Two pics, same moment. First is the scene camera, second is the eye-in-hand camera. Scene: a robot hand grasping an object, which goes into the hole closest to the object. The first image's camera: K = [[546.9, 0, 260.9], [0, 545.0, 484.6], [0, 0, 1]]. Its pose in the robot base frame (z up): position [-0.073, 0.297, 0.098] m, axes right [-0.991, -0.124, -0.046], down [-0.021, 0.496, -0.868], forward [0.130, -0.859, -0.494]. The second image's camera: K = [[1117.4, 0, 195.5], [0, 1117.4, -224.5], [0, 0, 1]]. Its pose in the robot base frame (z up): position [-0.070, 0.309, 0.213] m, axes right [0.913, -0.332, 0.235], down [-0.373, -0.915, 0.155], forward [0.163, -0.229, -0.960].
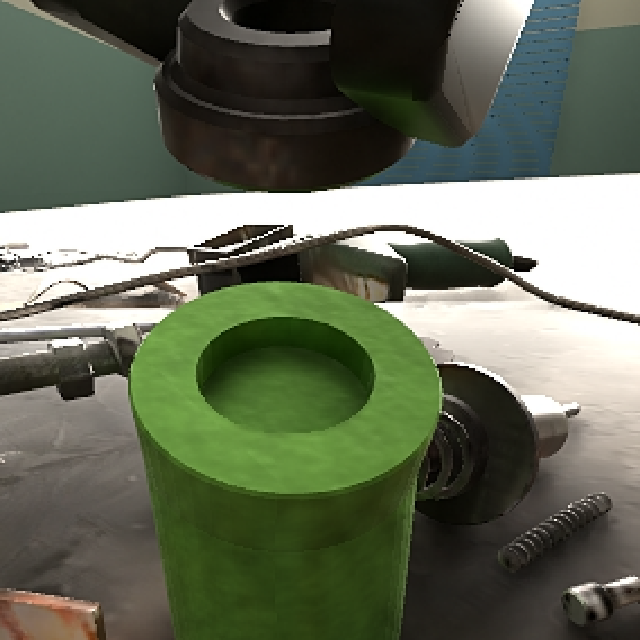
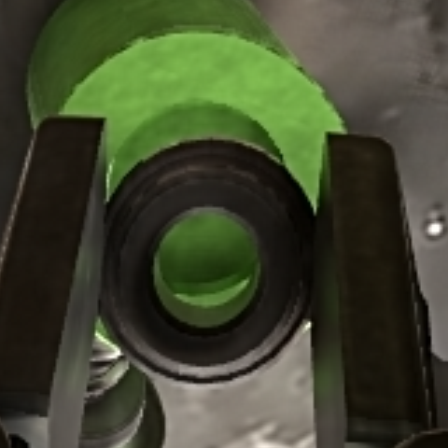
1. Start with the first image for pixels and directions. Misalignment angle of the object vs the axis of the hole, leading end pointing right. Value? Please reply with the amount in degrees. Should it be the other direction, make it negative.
+1

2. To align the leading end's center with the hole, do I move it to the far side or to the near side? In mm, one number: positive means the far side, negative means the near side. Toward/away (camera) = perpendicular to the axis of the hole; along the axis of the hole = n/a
-0.7
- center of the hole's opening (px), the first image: (285, 369)
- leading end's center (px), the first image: (288, 133)
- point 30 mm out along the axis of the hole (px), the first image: (302, 146)
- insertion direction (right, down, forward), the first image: [-0.02, 0.60, 0.80]
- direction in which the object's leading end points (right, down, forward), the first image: [0.01, 0.56, 0.83]
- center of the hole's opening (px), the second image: (196, 197)
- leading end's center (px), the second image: (207, 251)
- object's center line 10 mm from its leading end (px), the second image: (206, 270)
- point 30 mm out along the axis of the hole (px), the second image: (191, 249)
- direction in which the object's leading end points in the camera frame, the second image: [0.02, 0.23, 0.97]
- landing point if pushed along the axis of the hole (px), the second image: (209, 197)
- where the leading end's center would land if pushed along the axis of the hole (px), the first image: (275, 366)

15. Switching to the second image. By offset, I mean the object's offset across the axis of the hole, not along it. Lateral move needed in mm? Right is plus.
-1.7 mm

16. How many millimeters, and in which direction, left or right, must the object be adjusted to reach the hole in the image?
1.7 mm, left

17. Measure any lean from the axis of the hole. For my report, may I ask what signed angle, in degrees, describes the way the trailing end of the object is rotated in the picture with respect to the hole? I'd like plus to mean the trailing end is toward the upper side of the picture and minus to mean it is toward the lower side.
+3°

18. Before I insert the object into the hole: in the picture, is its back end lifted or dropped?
Lifted
